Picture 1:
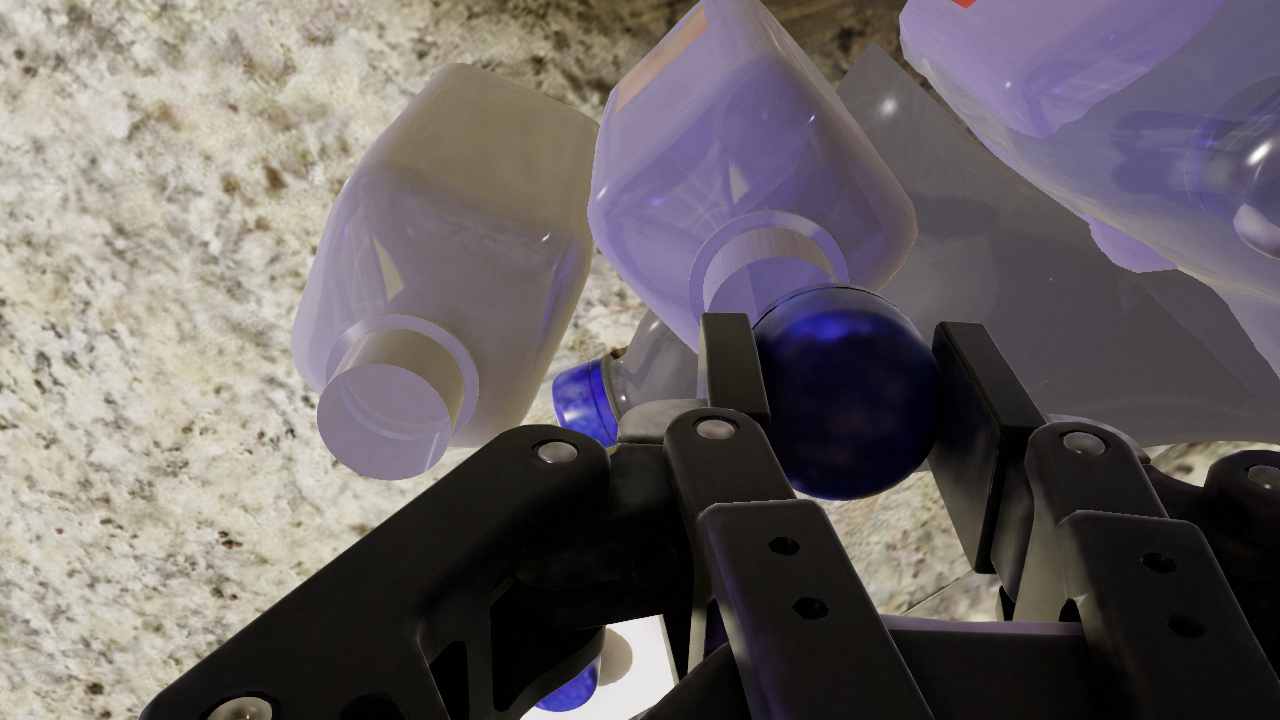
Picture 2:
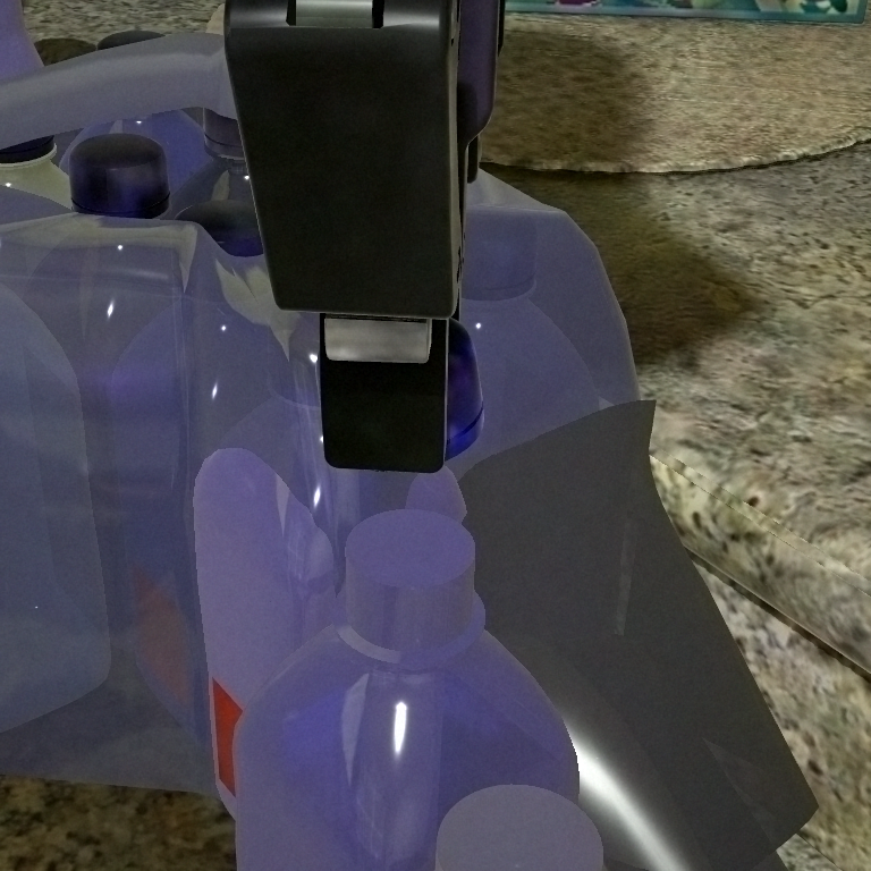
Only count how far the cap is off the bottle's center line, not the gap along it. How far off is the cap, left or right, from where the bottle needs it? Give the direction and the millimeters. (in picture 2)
1.9 mm left
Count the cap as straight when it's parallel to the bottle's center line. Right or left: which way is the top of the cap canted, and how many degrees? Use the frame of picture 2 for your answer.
Left, 8 degrees
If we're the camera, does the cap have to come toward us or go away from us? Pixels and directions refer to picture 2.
toward us
